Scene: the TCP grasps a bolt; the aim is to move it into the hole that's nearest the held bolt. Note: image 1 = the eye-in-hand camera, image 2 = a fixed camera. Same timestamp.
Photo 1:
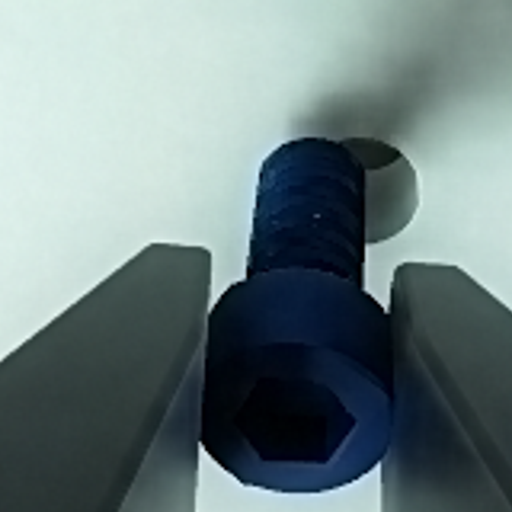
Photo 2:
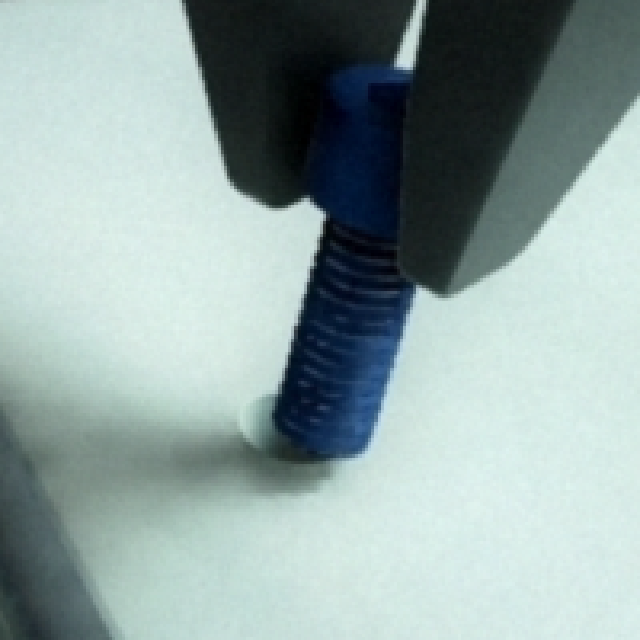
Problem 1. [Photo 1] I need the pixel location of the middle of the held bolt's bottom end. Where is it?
(312, 178)
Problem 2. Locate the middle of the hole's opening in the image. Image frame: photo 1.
(360, 192)
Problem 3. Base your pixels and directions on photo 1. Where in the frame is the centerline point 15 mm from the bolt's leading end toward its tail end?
(303, 295)
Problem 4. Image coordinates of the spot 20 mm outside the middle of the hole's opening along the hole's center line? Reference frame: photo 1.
(357, 318)
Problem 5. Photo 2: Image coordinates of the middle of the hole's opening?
(296, 425)
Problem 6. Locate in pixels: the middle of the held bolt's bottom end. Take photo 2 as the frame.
(320, 431)
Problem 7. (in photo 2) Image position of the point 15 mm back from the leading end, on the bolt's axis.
(367, 266)
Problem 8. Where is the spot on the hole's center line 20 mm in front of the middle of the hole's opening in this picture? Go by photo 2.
(334, 218)
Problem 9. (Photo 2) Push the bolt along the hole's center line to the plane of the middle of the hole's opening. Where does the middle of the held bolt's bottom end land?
(315, 459)
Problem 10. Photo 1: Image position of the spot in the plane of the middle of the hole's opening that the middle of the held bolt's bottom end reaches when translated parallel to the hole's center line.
(313, 163)
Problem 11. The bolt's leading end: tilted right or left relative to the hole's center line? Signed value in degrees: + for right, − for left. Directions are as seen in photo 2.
-4
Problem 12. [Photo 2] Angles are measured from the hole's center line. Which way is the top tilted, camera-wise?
Away from the camera.
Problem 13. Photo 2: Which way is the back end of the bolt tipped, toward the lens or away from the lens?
Away from the lens
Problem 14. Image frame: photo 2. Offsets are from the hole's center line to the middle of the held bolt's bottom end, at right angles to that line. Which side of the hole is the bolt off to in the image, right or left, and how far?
Right, 2 mm
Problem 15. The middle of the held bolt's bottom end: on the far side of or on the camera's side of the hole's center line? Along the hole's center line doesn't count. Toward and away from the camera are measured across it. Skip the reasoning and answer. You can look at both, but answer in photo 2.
Camera's side
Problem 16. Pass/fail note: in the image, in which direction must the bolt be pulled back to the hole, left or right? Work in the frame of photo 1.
Right
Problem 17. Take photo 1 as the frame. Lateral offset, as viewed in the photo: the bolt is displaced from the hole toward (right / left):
Left
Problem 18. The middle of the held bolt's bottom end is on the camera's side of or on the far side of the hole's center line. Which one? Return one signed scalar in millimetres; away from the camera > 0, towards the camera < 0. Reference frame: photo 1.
-2
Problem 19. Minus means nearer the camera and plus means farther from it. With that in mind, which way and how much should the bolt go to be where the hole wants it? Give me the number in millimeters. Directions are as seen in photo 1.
+2 mm
